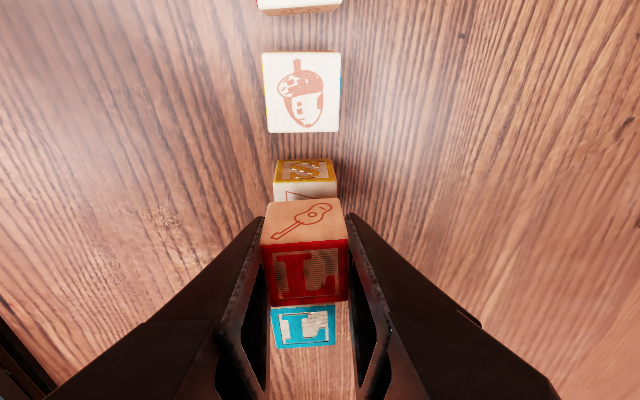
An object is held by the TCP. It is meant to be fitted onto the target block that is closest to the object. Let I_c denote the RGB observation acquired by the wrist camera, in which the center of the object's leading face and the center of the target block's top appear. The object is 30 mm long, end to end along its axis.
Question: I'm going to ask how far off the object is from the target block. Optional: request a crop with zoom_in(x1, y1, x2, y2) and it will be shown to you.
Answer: zoom_in(230, 140, 380, 290)
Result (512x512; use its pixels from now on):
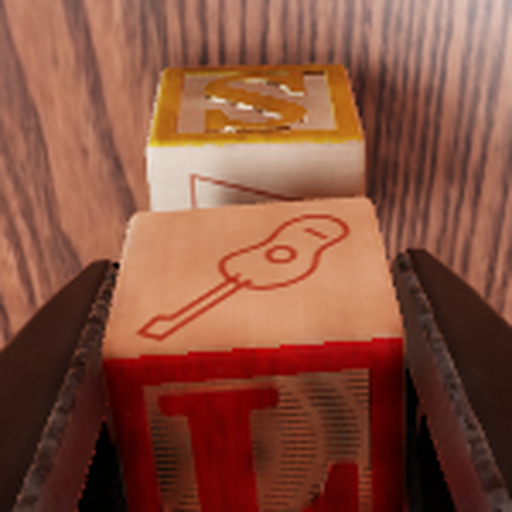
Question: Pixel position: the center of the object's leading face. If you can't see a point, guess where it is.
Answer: (259, 301)
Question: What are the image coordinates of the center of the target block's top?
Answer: (259, 238)
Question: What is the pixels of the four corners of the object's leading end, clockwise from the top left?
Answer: (128, 208), (371, 191), (375, 383), (158, 399)
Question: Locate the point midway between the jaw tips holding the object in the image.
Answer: (256, 307)
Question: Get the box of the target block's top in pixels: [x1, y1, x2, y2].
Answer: [143, 139, 367, 327]
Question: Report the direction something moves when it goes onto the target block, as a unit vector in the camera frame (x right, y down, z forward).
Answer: [-0.06, -0.49, 0.87]
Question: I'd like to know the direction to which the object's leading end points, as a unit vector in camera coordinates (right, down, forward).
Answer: [-0.06, -0.47, 0.88]
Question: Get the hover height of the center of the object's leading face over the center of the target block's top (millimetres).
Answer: 13.2 mm
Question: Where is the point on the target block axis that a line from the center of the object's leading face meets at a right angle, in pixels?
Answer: (260, 291)
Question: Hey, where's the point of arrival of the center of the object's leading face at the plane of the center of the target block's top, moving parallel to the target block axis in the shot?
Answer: (258, 247)
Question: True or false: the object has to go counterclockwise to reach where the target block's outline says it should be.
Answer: False.
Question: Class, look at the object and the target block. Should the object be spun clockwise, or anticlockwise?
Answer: clockwise
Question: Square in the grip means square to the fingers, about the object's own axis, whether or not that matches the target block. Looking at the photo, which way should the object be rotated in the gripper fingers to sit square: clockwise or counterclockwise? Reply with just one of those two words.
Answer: clockwise
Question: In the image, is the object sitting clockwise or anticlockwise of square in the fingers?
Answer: anticlockwise
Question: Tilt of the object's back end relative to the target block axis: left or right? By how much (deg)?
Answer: 0 deg
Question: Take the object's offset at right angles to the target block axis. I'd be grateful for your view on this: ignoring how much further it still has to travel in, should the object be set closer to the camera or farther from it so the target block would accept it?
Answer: closer
